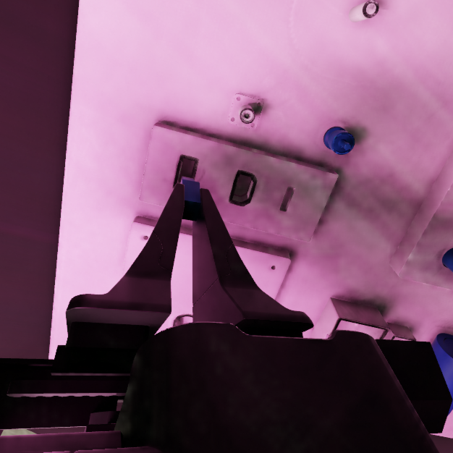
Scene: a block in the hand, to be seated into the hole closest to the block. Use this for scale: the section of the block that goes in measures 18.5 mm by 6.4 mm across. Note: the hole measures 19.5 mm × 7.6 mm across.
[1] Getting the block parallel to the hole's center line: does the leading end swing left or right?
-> right
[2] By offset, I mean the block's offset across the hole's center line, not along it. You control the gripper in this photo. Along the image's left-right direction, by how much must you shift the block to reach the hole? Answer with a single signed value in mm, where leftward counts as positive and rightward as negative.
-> +2.7 mm
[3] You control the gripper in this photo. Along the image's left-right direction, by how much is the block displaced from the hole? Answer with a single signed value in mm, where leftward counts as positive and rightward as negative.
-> -2.7 mm
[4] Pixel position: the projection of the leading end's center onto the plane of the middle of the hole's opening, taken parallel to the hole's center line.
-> [188, 180]
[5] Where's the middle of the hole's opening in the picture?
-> [185, 174]
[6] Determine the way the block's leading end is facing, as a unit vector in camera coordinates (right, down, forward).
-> [-0.22, -0.32, 0.92]
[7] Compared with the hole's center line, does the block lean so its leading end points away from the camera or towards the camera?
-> away
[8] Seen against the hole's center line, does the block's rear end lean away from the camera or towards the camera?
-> towards
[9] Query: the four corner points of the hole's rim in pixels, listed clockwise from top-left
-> [182, 157], [194, 161], [187, 190], [175, 187]
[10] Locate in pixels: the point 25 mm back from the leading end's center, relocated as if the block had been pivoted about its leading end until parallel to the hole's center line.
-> [177, 212]
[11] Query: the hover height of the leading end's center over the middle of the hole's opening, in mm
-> 20.4 mm
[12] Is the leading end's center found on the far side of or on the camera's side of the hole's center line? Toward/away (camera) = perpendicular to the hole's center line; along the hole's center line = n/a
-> far side
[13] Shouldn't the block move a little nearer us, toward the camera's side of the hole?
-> Yes
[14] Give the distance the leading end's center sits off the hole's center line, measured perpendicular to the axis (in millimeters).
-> 4.1 mm
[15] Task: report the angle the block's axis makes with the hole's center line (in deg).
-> 13°
